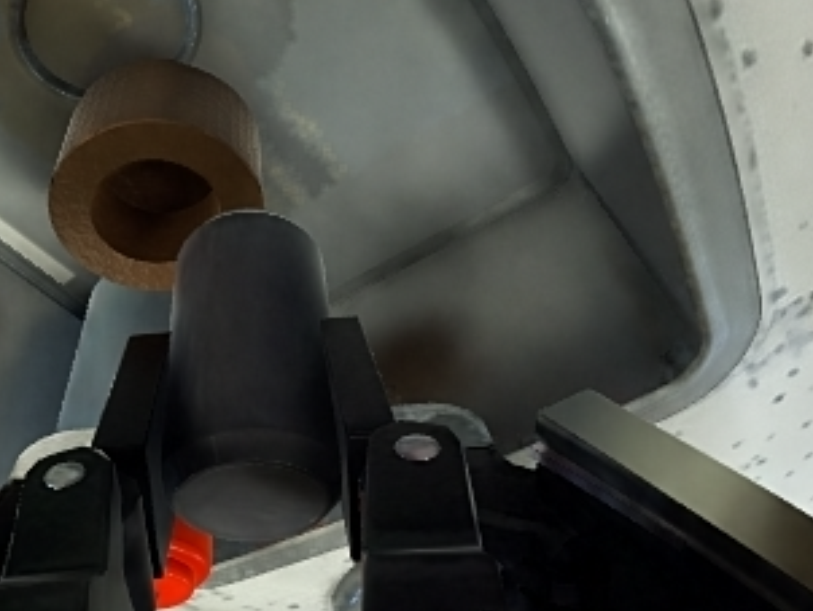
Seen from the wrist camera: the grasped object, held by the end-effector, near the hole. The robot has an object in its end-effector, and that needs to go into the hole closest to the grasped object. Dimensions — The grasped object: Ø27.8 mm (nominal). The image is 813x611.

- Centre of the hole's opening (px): (155, 214)
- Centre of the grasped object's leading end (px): (249, 258)
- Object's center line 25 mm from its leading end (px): (250, 353)
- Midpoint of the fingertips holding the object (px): (250, 365)
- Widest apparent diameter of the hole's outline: 131 px
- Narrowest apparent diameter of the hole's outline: 103 px
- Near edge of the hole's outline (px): (154, 159)
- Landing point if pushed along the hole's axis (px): (246, 196)

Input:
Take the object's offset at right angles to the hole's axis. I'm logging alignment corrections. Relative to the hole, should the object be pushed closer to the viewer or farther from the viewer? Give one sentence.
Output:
It should be pushed farther from the viewer.

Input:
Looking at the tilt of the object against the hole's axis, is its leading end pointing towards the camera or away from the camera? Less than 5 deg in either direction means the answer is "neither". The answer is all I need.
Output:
neither

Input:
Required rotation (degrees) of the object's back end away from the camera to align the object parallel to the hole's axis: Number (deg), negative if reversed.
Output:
1
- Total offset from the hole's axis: 20.3 mm
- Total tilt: 2 deg
